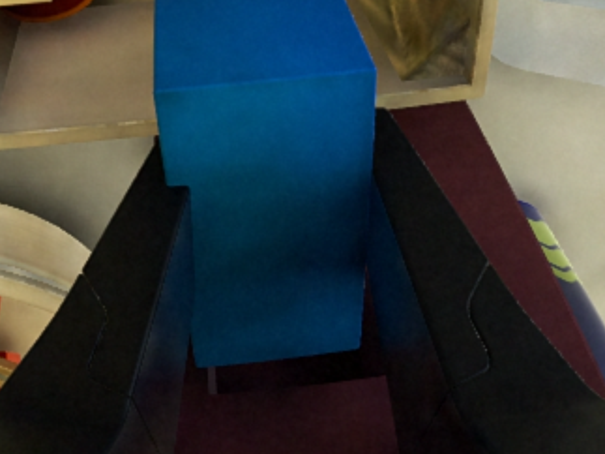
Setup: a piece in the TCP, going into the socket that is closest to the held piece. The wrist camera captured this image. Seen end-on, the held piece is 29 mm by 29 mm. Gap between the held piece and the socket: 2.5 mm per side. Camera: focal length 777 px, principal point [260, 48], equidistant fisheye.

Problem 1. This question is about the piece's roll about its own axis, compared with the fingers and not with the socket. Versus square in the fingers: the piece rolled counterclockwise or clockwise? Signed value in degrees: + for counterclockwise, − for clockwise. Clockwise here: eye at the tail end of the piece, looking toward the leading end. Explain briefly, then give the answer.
Across its leading end, its midline runs from [191, 307] to [344, 290]
Square in the fingers, that would run from [192, 301] to [345, 296]
So it's rolled about 6° counterclockwise
Answer: 6
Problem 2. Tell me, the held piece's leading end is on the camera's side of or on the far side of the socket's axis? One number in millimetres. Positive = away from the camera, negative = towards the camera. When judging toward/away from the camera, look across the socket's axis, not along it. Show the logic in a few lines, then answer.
Leading end at [268, 299], socket at [291, 316]
Gap along the axis ≈ 8.2 mm
Pushed straight in, it lands at [270, 326]
Its miss has a component of 9.1 px towards the camera
Scale that way ≈ 3.89 px/mm
Offset = 9.1 / 3.89 = 2.3 mm
Answer: -2.3
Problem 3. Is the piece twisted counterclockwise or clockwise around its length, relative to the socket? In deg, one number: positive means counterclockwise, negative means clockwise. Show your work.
Across its leading end, its midline runs from [191, 307] to [344, 290]
Matched to the socket, that would run from [191, 306] to [345, 291]
So it's rolled about 1° counterclockwise
Answer: 1
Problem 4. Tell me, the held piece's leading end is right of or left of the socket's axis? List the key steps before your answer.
Leading end at [268, 299], socket at [291, 316]
Gap along the axis ≈ 8.2 mm
Pushed straight in, it lands at [270, 326]
Its miss has a component of 21.1 px left
Scale that way ≈ 5.1 px/mm
Offset = 21.1 / 5.1 = 4.1 mm
Answer: left
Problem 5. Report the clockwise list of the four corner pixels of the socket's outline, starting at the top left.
[202, 263], [360, 247], [392, 374], [208, 394]
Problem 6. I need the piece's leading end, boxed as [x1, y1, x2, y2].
[188, 238, 360, 369]
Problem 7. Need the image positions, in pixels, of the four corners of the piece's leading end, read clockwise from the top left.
[188, 253], [330, 238], [360, 349], [196, 369]
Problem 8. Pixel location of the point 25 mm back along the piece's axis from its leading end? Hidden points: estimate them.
[263, 202]
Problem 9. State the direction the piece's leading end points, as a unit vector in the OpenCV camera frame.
[0.04, 0.86, 0.51]
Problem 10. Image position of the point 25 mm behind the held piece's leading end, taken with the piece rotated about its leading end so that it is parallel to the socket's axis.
[263, 202]
